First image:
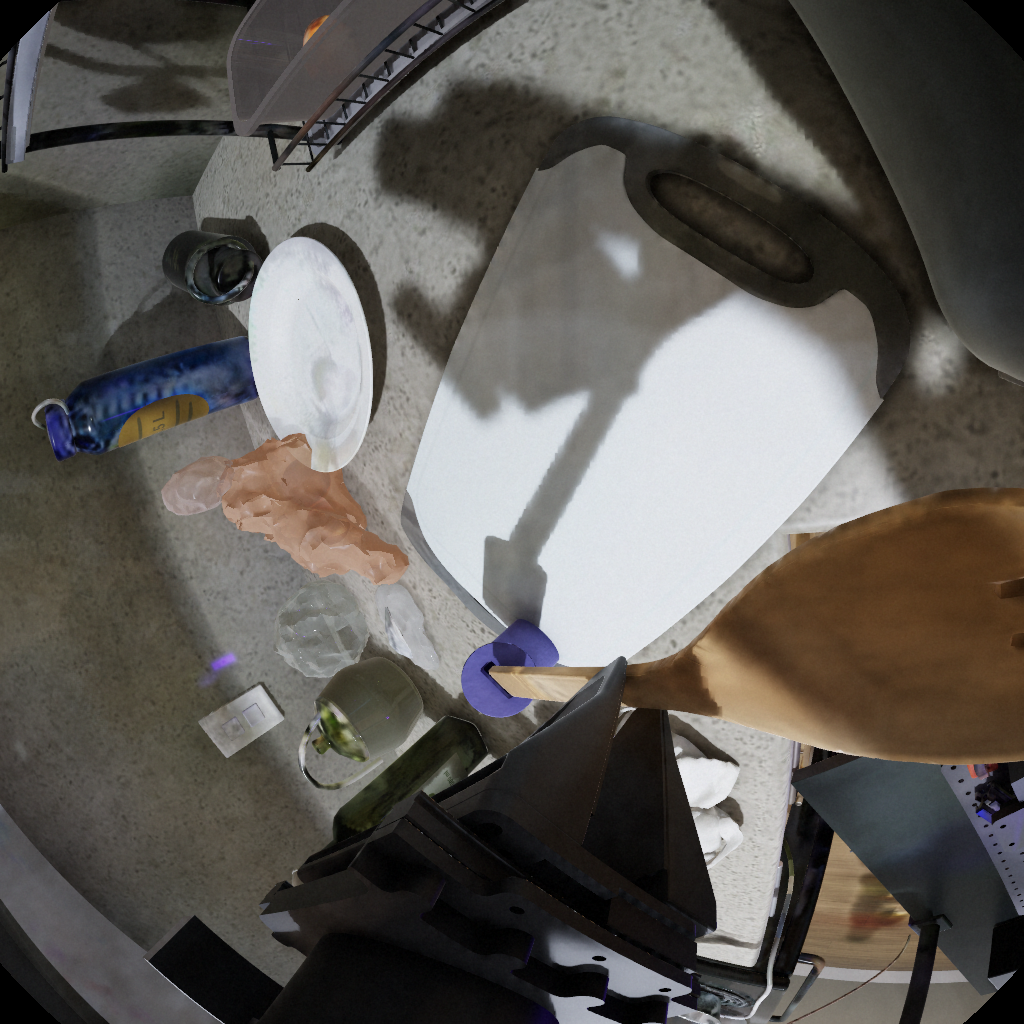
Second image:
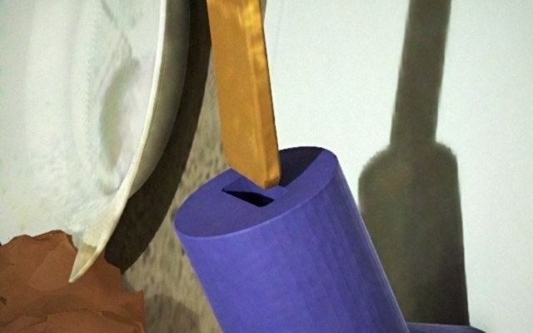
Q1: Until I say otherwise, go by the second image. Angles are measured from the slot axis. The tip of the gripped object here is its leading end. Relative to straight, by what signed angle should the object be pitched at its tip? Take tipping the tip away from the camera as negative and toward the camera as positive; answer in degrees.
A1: +6°
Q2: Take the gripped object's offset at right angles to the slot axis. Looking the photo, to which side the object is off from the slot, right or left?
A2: Right
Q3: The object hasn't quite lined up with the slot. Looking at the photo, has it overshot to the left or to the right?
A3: It has overshot to the right.
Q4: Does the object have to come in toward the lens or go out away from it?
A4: out
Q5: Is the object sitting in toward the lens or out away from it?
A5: in
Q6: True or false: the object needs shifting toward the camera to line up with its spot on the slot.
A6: False
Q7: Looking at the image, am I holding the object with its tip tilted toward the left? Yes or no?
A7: Yes
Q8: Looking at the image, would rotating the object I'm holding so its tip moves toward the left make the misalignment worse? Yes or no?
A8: Yes
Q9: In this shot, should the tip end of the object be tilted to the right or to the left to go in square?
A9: It should be tilted to the right.
